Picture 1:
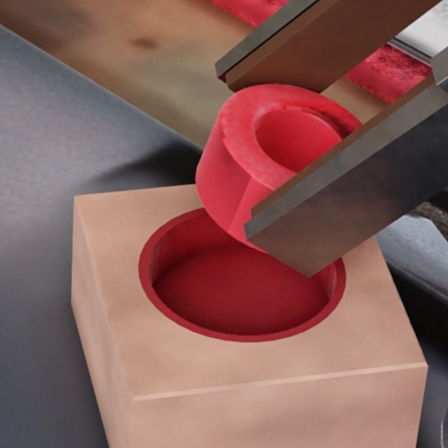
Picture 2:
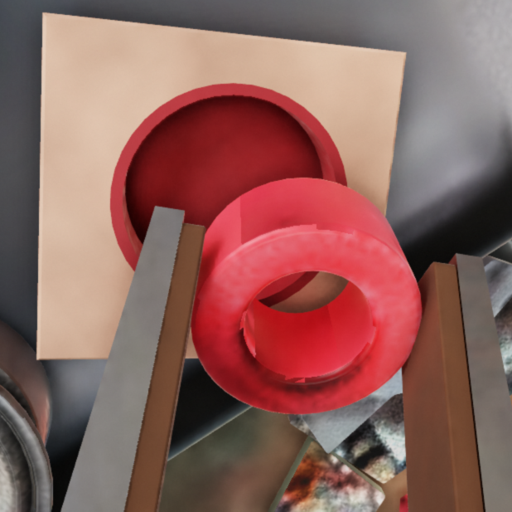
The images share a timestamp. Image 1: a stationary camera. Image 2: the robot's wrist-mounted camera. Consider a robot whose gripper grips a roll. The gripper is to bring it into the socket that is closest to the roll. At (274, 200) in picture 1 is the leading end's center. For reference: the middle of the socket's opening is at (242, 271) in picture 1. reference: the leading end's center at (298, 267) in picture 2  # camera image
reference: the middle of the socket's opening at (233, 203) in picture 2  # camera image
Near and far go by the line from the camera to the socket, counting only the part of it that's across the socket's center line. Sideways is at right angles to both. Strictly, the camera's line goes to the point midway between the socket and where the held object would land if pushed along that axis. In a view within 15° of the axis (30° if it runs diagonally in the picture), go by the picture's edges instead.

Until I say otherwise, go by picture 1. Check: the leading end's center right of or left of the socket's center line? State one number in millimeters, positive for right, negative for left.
4.7
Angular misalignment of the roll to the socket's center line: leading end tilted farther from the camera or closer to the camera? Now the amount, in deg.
farther, 1 degree
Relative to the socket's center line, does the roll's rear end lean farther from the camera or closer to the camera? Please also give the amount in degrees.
closer, 1 degree
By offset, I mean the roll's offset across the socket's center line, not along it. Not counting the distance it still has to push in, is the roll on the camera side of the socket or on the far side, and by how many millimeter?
On the far side, 11.6 mm.
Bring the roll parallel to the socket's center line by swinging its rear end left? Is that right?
yes
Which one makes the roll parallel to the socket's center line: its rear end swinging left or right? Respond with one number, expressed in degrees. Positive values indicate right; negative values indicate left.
-14
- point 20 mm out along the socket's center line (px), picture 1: (249, 186)
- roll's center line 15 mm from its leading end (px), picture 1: (301, 141)
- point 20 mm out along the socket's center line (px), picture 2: (251, 239)
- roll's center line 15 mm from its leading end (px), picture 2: (308, 327)
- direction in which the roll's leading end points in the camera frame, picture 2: [-0.10, -0.42, 0.90]
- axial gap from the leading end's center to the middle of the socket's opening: 7.6 mm
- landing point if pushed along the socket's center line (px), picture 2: (288, 252)
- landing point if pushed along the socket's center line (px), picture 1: (272, 232)
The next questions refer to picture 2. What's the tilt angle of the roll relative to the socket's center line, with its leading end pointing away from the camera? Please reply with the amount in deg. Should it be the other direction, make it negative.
-8
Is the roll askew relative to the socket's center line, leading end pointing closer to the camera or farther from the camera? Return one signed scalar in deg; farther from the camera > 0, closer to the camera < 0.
-8
